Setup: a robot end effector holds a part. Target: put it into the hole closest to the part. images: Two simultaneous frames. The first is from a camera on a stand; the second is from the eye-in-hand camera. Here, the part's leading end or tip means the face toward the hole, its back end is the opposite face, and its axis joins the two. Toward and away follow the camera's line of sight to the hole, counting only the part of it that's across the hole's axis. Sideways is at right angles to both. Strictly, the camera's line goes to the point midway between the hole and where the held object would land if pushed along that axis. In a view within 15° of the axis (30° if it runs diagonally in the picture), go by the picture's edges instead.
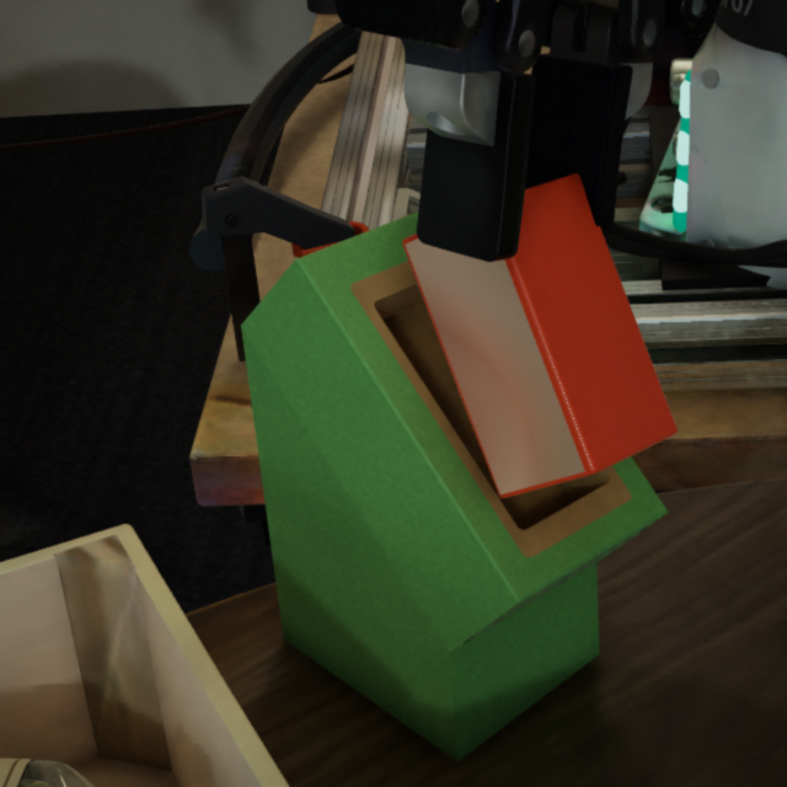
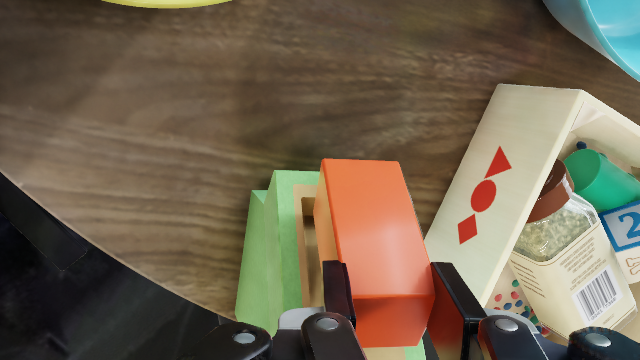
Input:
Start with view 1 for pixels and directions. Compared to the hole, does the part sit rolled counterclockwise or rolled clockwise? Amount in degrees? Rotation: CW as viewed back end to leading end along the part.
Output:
Clockwise, 2°
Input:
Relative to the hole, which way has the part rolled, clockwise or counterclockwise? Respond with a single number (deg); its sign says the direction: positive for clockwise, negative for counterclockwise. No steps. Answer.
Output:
+2
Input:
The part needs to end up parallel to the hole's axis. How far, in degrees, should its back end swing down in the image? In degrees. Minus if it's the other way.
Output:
-16
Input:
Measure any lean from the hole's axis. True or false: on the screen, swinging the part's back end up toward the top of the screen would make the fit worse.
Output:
False
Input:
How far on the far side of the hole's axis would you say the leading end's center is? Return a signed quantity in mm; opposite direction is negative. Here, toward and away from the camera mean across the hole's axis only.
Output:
-0.6
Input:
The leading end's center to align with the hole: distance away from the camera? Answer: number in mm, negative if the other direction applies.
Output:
+0.6
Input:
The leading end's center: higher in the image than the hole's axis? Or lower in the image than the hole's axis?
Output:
Higher
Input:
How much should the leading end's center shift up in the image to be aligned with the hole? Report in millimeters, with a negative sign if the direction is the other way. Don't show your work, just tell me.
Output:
-6.4
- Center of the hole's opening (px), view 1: [492, 393]
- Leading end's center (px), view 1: [493, 352]
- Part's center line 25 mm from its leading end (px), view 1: [572, 324]
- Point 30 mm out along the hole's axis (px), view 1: [563, 328]
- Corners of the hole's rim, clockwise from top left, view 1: [371, 303], [466, 263], [611, 481], [521, 532]
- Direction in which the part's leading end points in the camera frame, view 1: [-0.62, 0.22, 0.75]
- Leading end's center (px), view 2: [360, 273]
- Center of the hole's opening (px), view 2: [345, 267]
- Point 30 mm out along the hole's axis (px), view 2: [369, 235]
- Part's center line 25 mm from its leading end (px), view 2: [375, 228]
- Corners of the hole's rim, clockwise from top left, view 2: [300, 197], [372, 198], [396, 346], [314, 349]
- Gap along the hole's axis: 9.8 mm
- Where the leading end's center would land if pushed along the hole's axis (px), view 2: [352, 282]
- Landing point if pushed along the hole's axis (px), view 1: [471, 373]
